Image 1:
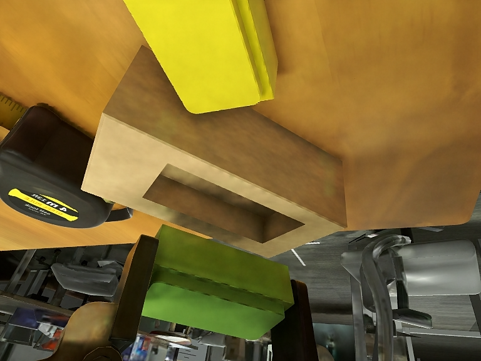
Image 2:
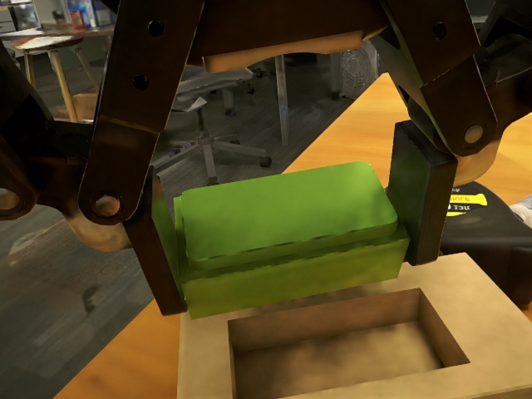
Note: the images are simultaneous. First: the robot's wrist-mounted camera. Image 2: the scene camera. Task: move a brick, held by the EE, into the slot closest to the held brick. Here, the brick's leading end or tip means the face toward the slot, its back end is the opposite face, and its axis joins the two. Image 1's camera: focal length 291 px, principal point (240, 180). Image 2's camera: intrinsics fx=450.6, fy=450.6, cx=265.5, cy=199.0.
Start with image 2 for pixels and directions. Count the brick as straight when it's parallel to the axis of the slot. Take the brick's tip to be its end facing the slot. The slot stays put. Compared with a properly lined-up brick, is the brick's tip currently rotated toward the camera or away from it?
The tip is rotated 19° away from the camera.

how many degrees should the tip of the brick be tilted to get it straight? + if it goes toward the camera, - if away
+19°

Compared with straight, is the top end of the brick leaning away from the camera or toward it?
Toward

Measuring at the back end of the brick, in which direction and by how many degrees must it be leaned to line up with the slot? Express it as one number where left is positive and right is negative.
+4°

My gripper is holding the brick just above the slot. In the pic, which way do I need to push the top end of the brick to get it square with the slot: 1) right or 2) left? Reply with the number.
2

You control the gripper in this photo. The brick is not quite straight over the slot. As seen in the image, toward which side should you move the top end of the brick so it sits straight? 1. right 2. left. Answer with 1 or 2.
2

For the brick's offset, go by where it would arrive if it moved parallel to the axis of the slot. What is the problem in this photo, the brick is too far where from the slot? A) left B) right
A

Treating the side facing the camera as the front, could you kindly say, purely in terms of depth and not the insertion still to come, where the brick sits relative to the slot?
Behind it

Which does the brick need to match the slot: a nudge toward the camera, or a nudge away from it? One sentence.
It needs a nudge toward the camera.

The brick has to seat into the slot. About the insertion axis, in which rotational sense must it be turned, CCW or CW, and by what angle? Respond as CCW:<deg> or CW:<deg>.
CW:3

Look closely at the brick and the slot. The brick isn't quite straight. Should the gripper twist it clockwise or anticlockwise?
clockwise
